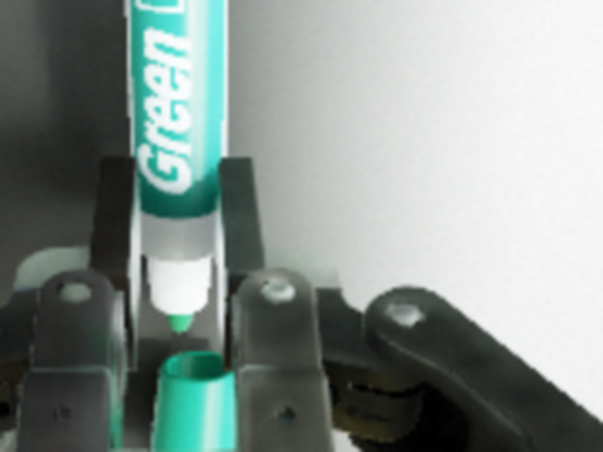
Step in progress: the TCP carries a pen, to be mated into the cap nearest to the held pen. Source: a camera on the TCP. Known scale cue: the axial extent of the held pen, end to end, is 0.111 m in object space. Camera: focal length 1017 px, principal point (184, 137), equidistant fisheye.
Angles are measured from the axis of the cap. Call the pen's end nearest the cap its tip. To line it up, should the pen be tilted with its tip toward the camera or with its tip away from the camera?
Tilt it 12° with its tip toward the camera.
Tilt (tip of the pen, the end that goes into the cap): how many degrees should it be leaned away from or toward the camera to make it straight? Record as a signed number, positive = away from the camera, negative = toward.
-12°
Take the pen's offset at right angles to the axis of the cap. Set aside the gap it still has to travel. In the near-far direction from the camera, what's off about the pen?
It's too near the camera.
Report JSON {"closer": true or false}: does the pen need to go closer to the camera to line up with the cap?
{"closer": false}
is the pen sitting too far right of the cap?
no
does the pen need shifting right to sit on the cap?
yes
